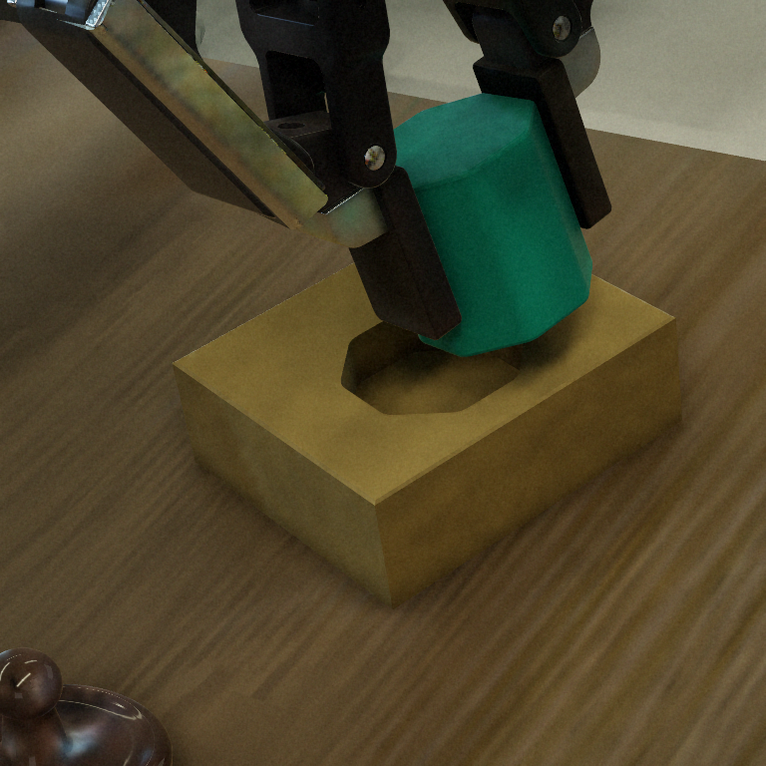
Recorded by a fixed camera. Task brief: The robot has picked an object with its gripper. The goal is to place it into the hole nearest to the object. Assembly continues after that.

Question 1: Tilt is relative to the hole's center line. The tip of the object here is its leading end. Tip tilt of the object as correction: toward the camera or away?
As correction, the tip should be tilted 6° away from the camera.

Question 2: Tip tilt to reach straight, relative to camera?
6° away from the camera.

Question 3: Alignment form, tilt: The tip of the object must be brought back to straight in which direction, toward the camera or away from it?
The tip must be brought back 6° away from the camera.

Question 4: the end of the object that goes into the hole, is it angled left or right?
right

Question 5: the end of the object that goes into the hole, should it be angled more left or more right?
left

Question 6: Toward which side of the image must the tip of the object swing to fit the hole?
Left

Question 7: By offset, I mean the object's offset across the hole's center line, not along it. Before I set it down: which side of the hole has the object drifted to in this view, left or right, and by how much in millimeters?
Right, 17 millimeters

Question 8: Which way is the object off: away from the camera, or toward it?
away

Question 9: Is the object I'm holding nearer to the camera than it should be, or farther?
It's farther than it should be.

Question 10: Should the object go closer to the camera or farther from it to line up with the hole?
Closer
